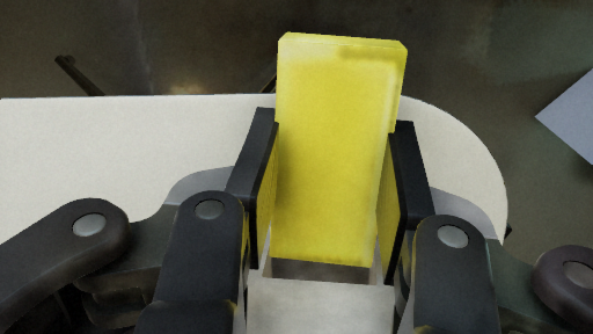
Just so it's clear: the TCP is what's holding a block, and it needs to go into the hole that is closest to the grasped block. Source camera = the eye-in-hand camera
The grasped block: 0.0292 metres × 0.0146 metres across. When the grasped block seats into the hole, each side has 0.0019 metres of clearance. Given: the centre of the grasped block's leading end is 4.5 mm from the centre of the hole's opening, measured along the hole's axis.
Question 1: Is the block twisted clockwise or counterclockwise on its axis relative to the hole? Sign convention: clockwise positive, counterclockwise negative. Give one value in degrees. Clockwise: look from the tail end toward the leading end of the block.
0

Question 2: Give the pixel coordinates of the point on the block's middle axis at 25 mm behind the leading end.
(328, 172)

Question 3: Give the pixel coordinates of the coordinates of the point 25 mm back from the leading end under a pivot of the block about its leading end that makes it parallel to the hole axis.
(324, 174)

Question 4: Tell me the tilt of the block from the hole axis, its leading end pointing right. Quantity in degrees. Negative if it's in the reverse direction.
-3

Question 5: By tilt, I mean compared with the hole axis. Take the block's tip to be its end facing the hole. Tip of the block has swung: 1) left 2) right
1

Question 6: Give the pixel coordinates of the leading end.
(320, 248)

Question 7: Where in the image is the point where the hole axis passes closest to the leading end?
(320, 248)

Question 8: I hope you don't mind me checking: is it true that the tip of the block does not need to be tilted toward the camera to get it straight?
Yes

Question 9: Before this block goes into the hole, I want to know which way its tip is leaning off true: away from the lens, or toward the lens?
Toward the lens

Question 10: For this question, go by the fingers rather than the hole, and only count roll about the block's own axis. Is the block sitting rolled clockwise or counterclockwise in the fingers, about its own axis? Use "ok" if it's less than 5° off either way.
ok

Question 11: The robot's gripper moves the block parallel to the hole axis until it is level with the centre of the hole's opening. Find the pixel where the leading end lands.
(320, 260)

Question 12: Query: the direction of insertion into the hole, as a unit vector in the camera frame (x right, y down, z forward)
[-0.01, 0.89, 0.45]

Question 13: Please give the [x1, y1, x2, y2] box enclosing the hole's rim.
[261, 239, 377, 285]

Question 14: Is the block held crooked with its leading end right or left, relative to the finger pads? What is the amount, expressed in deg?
0°

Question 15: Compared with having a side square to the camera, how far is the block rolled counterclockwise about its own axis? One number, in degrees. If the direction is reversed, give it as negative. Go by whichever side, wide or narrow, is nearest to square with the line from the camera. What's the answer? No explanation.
1

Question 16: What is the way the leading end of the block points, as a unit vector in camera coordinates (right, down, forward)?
[-0.06, 0.91, 0.42]
